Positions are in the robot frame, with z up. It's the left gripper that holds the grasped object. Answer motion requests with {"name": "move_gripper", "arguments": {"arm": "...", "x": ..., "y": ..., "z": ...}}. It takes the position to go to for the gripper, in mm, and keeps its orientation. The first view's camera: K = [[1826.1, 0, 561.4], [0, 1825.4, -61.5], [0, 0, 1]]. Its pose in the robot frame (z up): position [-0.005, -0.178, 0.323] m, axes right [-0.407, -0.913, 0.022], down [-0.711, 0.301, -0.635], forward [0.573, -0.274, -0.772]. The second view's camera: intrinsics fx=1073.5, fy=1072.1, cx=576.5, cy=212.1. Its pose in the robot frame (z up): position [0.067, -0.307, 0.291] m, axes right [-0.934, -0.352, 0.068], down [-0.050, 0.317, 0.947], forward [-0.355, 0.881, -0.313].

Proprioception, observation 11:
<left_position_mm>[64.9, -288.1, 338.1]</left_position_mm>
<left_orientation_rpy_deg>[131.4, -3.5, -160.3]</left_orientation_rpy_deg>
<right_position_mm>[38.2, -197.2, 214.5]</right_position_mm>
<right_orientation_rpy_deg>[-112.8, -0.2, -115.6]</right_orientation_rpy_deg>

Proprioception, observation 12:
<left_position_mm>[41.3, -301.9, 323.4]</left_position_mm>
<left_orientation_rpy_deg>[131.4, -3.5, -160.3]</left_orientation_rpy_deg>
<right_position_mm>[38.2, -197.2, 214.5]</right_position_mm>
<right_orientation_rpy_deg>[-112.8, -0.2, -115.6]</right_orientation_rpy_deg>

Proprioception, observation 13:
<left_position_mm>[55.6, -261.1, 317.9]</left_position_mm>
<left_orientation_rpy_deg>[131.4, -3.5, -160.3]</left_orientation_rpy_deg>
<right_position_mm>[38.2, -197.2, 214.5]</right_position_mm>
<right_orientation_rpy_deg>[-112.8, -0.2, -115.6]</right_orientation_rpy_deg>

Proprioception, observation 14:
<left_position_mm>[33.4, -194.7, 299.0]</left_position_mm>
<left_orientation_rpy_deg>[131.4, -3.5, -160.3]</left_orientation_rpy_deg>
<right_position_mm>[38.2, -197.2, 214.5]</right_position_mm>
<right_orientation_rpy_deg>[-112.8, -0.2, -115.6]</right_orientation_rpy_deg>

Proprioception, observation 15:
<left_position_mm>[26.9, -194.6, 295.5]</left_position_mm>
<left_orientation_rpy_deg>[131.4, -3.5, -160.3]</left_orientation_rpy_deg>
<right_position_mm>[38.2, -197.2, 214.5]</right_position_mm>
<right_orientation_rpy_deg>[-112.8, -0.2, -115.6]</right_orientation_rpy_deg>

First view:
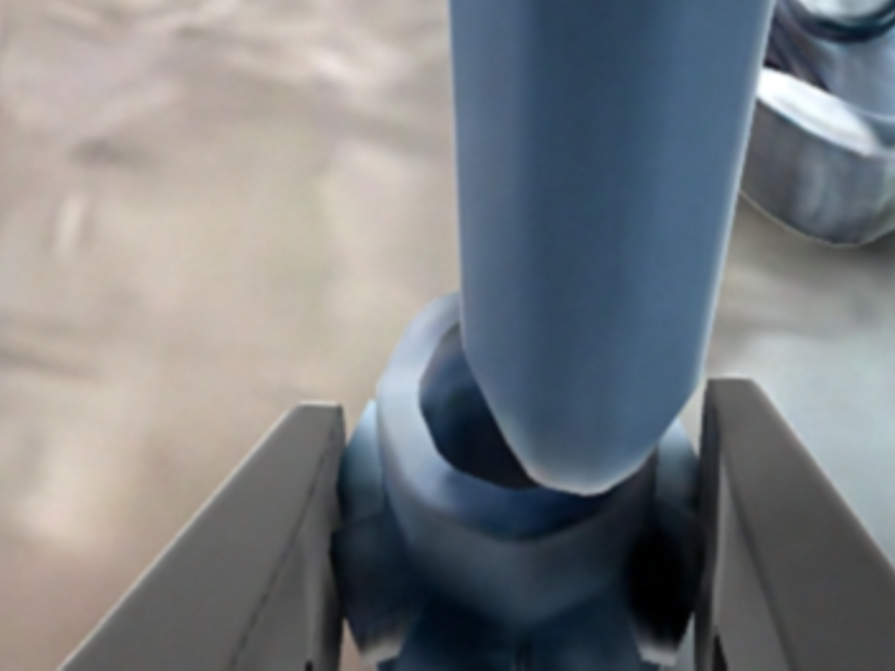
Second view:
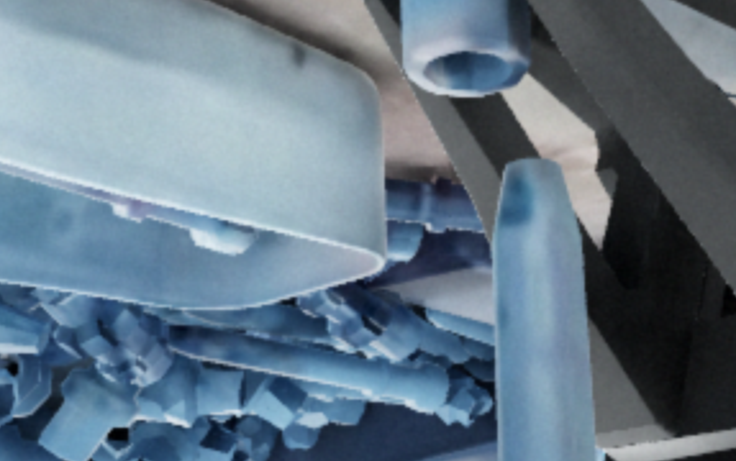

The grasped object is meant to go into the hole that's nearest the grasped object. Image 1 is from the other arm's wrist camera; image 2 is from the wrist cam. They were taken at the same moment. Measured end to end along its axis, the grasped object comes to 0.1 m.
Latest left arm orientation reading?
[131.4, -3.5, -160.3]

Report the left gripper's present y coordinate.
-194.6 mm
